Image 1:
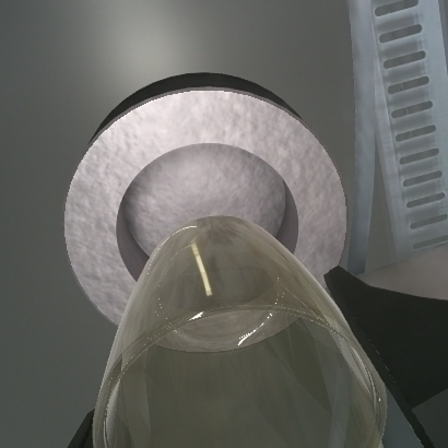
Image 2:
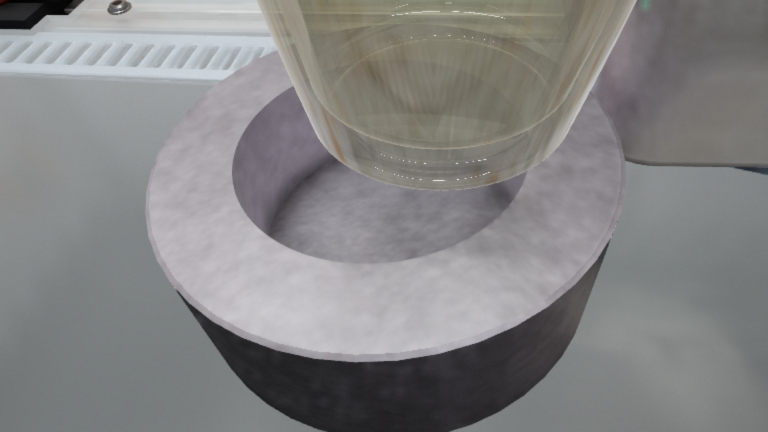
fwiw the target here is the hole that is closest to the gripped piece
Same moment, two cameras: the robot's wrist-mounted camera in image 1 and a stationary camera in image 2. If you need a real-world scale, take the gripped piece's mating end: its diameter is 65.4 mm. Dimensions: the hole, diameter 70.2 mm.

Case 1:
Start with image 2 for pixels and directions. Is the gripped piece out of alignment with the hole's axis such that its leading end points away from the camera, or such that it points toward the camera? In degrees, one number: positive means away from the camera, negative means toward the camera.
-0.8
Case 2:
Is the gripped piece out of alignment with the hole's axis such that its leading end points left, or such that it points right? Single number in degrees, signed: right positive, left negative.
-1.5
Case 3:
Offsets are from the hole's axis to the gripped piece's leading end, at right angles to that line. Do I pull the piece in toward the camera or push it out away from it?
Push it out away from the camera, 4 mm.
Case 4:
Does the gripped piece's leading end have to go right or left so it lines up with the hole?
left
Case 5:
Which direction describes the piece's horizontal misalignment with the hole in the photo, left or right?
Right
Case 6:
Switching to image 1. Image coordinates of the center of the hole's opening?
x=208, y=232
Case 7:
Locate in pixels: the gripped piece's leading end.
x=217, y=282
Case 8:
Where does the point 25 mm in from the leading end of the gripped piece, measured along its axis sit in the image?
x=223, y=317
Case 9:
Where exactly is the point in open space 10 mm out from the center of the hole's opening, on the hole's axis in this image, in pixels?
x=209, y=242
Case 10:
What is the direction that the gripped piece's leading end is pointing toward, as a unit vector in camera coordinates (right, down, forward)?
[-0.12, -0.36, 0.92]
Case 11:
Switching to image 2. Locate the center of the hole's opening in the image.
x=378, y=143
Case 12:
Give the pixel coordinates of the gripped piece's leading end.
x=439, y=102
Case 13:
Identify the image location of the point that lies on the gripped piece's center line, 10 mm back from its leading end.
x=439, y=60
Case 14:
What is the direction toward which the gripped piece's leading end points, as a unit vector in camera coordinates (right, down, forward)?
[0.06, 0.66, 0.75]
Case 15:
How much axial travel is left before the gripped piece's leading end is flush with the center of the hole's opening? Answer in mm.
14 mm
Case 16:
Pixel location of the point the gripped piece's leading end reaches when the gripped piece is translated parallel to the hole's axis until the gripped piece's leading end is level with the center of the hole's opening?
x=439, y=150
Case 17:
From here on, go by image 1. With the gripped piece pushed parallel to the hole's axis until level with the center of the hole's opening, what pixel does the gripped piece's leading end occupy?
x=215, y=266
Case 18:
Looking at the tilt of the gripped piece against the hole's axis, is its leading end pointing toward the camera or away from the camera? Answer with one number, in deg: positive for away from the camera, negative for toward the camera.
-1.1
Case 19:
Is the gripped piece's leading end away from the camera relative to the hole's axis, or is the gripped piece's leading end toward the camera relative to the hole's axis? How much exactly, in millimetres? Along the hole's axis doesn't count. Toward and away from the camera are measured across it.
15 mm away
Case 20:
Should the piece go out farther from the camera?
No
